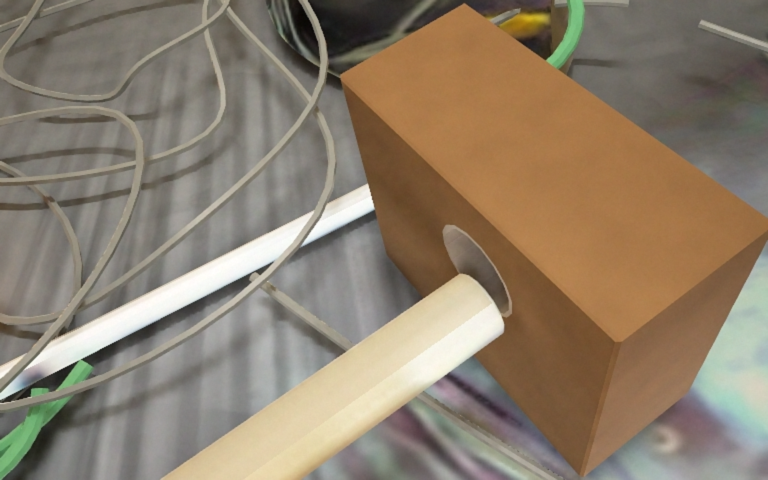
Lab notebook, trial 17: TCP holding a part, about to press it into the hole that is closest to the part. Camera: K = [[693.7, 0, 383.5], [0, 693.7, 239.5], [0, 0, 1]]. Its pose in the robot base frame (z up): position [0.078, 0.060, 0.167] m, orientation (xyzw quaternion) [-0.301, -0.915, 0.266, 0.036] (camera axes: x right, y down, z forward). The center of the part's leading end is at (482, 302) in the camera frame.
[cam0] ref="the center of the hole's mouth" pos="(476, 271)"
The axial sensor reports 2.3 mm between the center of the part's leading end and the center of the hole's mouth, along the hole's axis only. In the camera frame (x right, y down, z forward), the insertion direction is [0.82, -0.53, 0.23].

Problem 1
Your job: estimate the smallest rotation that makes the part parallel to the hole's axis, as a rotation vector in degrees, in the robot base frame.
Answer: [0, 0, 0]

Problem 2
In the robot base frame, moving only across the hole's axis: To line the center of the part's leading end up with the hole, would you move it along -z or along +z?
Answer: +z

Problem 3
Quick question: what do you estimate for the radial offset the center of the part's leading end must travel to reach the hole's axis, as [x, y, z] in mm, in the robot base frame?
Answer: [0.0, -5.1, 3.4]

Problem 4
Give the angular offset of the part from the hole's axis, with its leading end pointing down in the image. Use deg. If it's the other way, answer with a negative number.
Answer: -0.1

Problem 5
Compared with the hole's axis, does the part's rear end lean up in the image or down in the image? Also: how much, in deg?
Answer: Down, 0.1 degrees

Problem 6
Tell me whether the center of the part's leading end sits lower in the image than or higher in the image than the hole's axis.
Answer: Lower

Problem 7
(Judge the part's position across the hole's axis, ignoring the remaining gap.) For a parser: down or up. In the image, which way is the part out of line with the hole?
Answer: down

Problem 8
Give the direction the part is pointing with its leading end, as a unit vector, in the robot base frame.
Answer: [-1.00, 0.00, 0.00]

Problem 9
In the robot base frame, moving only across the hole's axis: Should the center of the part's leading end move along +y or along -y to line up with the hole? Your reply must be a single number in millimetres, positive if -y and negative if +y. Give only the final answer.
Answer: 5.1
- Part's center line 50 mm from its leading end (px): (274, 449)
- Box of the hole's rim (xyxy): [445, 228, 508, 313]
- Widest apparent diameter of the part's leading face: 73 px
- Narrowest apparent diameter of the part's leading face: 21 px
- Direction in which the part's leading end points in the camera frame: [0.82, -0.53, 0.23]
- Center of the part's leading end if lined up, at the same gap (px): (467, 277)
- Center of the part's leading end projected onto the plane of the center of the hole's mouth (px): (491, 296)
